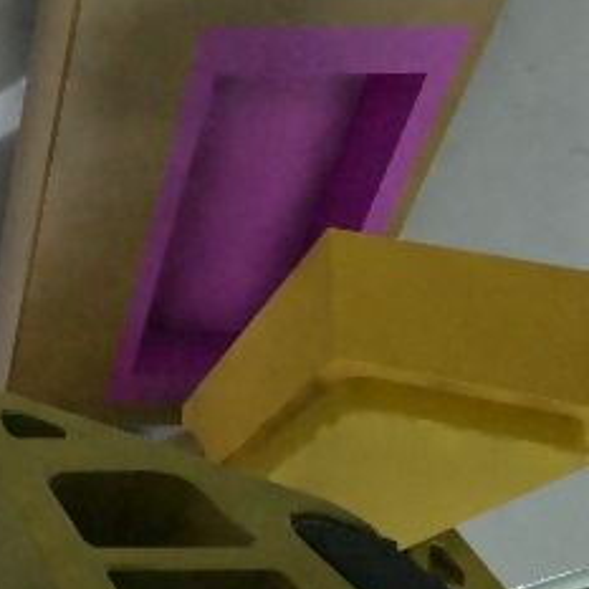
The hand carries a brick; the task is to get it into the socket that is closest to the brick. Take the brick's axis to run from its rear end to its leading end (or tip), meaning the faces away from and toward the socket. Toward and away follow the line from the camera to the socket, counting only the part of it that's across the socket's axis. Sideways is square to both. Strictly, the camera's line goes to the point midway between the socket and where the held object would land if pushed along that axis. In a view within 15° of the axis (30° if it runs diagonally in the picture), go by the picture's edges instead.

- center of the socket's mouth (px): (262, 241)
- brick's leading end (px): (349, 353)
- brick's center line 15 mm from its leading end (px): (354, 444)
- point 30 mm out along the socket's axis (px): (345, 348)
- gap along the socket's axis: 30.9 mm
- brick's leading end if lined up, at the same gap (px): (348, 352)
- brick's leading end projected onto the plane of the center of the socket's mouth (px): (263, 242)
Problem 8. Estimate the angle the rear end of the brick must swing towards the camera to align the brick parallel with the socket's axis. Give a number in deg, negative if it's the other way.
8.3
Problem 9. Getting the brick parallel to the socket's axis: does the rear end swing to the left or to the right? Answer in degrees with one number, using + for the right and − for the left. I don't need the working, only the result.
28.1
